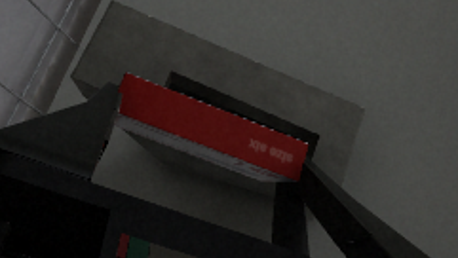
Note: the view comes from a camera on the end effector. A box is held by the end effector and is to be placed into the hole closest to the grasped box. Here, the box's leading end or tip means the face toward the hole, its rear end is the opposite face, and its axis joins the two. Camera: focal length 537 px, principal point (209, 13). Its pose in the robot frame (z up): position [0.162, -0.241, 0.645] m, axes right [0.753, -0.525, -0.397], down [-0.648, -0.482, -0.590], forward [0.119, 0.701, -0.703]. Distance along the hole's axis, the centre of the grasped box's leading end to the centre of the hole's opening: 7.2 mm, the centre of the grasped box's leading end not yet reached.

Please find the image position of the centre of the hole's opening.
(238, 117)
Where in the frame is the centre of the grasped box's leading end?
(189, 135)
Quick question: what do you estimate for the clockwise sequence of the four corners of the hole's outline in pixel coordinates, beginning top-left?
(171, 70), (320, 135), (309, 167), (157, 100)
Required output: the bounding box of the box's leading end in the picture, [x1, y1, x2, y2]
[102, 89, 270, 181]
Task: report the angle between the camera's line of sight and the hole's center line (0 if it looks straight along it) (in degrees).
12°
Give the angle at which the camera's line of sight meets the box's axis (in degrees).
13°
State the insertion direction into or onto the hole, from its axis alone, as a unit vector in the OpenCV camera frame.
[-0.08, 0.36, 0.93]
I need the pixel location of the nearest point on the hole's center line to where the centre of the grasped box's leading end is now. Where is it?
(240, 114)
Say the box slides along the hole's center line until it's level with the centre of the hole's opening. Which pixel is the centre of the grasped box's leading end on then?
(188, 138)
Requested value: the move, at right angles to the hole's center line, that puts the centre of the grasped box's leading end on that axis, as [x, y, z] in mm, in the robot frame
[20.4, -3.9, -6.8]
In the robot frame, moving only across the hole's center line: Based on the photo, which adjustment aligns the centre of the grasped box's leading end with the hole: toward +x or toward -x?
+x
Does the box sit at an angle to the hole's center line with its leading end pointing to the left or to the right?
left
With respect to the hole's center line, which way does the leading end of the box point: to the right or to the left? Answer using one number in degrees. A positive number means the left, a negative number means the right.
10
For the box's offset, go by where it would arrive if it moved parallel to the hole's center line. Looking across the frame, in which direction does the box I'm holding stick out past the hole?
To the left.
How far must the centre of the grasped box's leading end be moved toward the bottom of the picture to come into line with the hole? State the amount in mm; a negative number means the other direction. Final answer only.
-8.4
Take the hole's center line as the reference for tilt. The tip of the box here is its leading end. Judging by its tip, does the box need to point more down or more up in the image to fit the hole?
down
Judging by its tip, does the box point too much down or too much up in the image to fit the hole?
up
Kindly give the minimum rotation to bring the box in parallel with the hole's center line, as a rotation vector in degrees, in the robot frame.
[-9, -5, -1]
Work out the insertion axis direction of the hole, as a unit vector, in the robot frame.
[-0.18, 0.52, -0.83]
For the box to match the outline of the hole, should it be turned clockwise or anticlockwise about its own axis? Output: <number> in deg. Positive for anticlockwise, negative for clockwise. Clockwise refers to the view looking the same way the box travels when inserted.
-4
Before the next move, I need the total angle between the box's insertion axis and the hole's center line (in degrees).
11°
